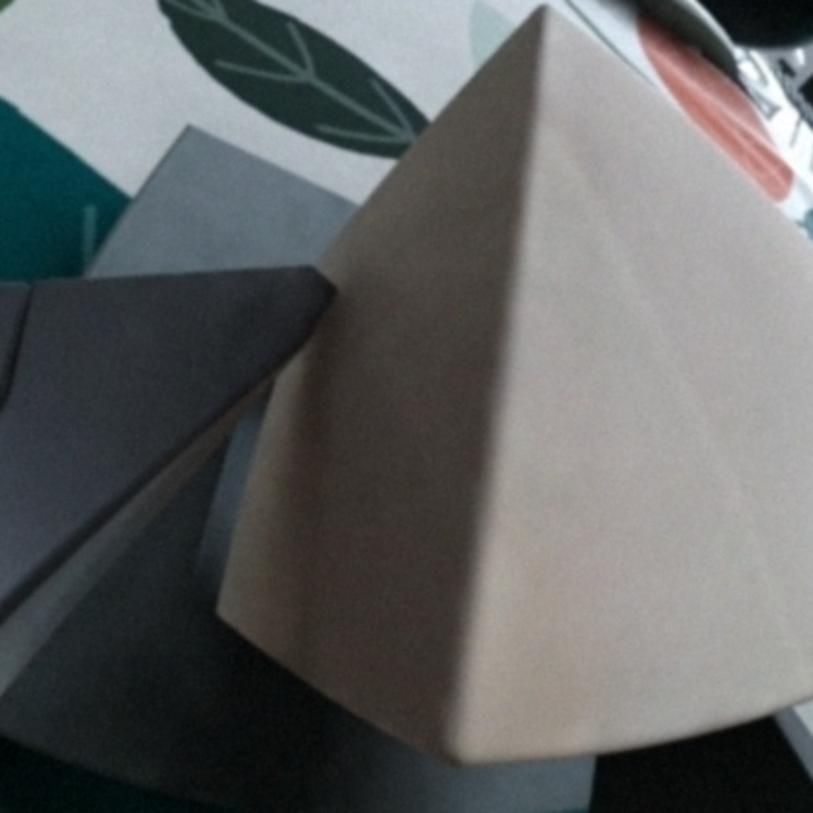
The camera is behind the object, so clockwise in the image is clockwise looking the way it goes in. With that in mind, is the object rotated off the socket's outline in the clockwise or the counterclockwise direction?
It's rotated off in the counterclockwise direction.
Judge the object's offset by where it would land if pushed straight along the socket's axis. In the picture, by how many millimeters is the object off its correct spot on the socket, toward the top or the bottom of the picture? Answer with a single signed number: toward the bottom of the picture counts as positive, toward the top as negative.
+3 mm
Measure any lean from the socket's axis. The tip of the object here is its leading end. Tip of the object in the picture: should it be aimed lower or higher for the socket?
lower
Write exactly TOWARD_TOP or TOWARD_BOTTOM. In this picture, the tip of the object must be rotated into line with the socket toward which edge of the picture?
TOWARD_BOTTOM
